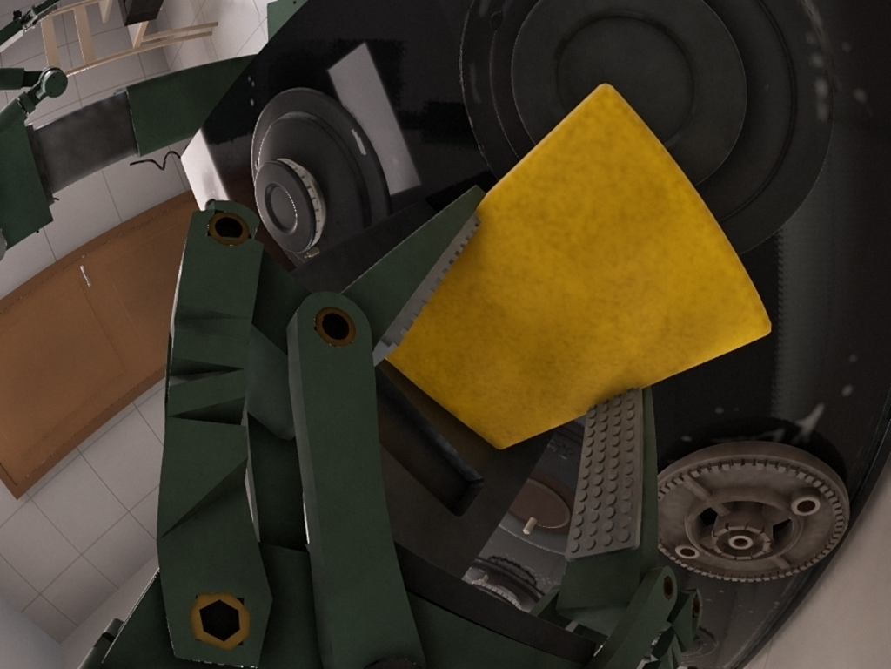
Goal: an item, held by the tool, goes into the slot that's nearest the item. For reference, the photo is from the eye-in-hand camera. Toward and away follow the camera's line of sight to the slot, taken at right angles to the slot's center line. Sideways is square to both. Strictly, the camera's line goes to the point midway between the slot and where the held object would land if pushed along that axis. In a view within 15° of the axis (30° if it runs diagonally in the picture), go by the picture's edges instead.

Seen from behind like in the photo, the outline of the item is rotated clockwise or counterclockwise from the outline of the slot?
counterclockwise
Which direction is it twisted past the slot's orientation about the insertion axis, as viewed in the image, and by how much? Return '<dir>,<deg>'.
counterclockwise,12
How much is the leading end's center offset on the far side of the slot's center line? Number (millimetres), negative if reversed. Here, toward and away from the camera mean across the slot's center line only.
23.2
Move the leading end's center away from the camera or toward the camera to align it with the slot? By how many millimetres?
toward, 23.2 mm
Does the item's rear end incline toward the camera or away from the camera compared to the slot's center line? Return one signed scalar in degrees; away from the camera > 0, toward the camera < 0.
8
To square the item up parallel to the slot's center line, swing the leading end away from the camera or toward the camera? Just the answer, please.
away
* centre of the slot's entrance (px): (403, 430)
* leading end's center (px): (437, 379)
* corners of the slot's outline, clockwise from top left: (311, 367), (351, 336), (486, 481), (458, 521)
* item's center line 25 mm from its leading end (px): (477, 355)
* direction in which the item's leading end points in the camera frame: [-0.59, 0.44, 0.68]
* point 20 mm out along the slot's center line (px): (427, 418)
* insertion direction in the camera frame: [-0.49, 0.40, 0.77]
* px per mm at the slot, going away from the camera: 2.3
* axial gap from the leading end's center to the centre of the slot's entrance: 4.0 mm
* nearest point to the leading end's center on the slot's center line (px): (407, 428)
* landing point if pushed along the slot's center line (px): (433, 382)
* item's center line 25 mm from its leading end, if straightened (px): (470, 358)
